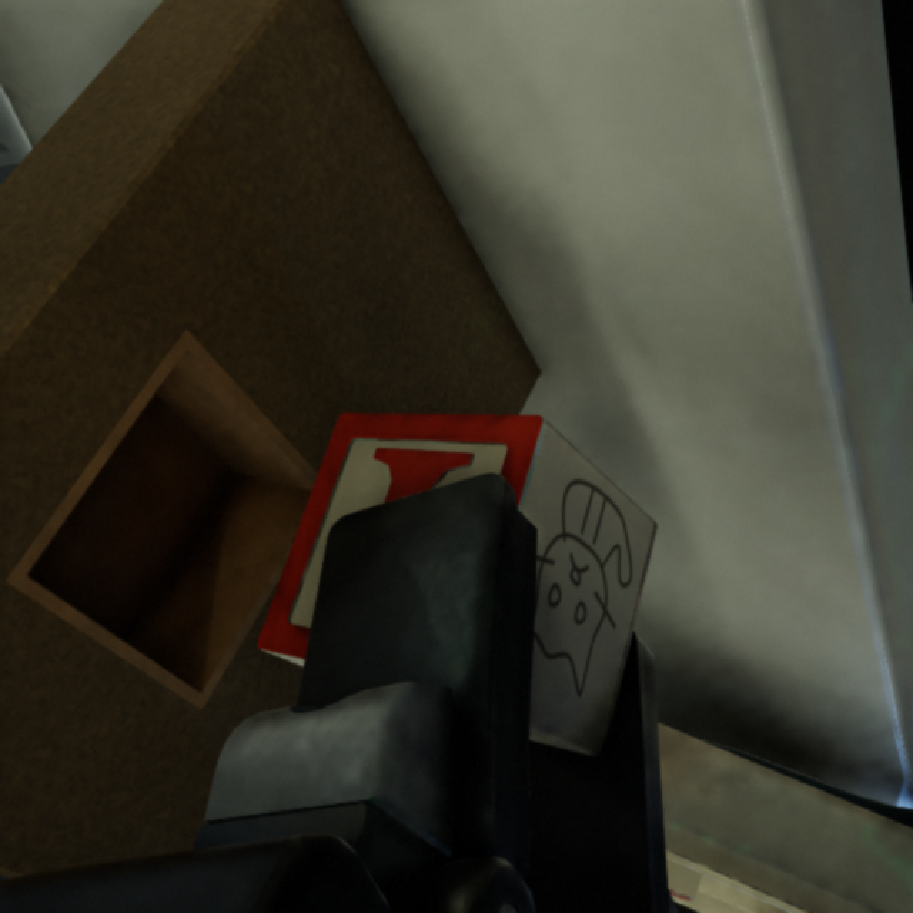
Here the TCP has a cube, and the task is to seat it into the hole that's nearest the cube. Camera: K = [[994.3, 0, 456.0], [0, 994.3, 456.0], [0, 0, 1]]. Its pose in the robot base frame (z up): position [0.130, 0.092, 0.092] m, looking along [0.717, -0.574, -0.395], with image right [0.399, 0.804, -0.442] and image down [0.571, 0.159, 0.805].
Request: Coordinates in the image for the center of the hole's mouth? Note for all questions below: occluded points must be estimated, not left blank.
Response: x=194, y=528
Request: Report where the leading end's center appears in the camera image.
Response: x=375, y=568
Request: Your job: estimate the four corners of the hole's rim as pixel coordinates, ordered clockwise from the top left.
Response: x=186, y=347, x=321, y=492, x=201, y=693, x=25, y=575
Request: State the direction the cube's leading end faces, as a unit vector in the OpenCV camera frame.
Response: [-0.79, -0.03, 0.61]
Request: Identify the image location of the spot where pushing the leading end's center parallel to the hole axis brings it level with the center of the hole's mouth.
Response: x=288, y=543
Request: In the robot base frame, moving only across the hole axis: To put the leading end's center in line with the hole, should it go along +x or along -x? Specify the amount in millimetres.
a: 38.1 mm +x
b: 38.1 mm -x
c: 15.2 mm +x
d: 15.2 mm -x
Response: d
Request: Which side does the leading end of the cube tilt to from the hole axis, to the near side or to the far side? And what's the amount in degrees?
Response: 4° to the far side
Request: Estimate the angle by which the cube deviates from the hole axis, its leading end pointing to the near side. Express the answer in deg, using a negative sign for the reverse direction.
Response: -4
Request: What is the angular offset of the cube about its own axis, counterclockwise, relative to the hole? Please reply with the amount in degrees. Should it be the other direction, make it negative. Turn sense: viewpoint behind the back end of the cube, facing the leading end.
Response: 10
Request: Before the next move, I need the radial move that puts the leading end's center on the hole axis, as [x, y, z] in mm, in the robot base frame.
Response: [-15.2, 0.0, 7.0]
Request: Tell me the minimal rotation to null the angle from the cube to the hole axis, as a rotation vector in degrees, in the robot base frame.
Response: [4, 0, -6]
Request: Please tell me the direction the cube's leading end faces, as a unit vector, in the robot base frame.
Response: [0.11, -0.99, 0.08]
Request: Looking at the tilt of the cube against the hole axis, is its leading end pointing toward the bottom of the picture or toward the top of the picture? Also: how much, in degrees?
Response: 6° down
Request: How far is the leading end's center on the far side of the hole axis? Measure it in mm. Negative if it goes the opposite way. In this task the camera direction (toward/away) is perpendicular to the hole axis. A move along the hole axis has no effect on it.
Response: 16.7
